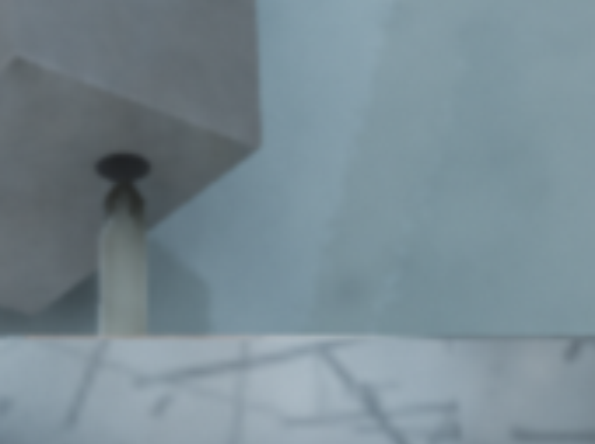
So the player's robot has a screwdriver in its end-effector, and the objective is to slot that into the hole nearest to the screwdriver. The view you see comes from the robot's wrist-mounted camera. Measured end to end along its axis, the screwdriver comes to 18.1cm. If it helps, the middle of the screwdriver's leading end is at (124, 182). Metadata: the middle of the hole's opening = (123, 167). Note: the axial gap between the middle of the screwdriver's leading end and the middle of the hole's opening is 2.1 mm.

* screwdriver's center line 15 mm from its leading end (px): (123, 296)
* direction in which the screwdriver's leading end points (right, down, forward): [0.03, -0.90, 0.44]
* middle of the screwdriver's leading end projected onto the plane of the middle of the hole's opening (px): (124, 166)
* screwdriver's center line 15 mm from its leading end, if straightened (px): (123, 297)

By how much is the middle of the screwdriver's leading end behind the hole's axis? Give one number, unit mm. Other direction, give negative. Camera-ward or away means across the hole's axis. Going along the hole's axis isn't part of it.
0

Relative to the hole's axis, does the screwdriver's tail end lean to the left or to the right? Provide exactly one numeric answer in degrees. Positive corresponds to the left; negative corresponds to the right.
0
